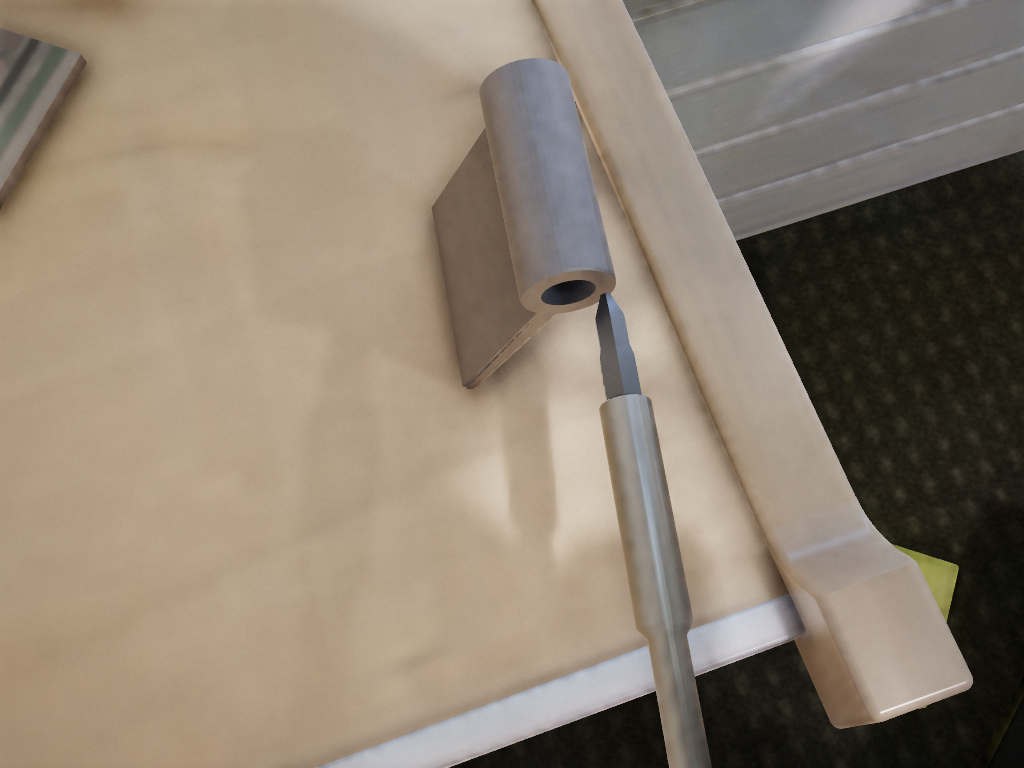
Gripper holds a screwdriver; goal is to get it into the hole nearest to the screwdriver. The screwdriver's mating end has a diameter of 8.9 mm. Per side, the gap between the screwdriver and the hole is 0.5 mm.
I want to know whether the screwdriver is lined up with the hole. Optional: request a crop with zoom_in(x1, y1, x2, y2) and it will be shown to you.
zoom_in(490, 210, 720, 440)
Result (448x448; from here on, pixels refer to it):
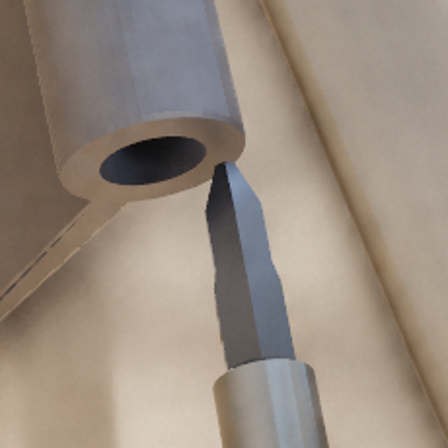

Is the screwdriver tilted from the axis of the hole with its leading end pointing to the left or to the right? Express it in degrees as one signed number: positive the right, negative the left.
2

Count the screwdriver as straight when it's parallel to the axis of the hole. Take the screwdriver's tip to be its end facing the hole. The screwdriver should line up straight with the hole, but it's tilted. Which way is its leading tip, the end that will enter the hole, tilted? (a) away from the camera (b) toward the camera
a

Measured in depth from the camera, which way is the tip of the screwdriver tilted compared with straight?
Away from the camera
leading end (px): [224, 166]
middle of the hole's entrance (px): [152, 161]
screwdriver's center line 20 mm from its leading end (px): [260, 364]
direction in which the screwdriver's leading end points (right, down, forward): [-0.12, -0.89, 0.44]
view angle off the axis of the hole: 66°
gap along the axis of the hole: 1.8 mm
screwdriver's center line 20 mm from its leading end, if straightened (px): [271, 372]
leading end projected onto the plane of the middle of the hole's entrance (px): [220, 148]
